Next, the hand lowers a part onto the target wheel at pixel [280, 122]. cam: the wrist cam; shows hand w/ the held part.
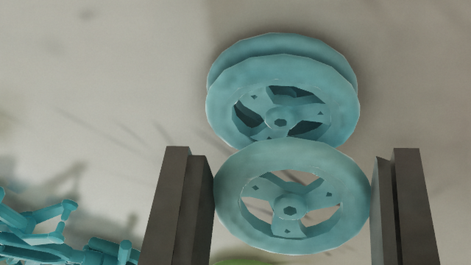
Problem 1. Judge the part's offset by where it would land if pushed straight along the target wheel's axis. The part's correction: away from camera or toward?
Toward the camera.
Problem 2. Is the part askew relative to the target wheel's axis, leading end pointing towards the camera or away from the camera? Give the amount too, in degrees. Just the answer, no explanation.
Away, 13°
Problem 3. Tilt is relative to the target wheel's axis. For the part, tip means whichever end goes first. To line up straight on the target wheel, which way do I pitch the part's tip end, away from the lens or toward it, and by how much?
Toward the lens, 13°
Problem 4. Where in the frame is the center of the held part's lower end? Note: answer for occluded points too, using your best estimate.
(290, 191)
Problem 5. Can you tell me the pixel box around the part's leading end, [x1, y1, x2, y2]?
[215, 133, 370, 239]
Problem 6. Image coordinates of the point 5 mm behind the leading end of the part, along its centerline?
(289, 210)
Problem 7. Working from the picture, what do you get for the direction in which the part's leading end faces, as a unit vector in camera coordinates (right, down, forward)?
[0.12, -0.65, 0.75]
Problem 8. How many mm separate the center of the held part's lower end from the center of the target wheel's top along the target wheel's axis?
11.2 mm
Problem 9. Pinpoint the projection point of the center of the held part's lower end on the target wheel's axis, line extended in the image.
(278, 170)
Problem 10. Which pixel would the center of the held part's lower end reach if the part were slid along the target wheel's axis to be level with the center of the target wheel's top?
(292, 144)
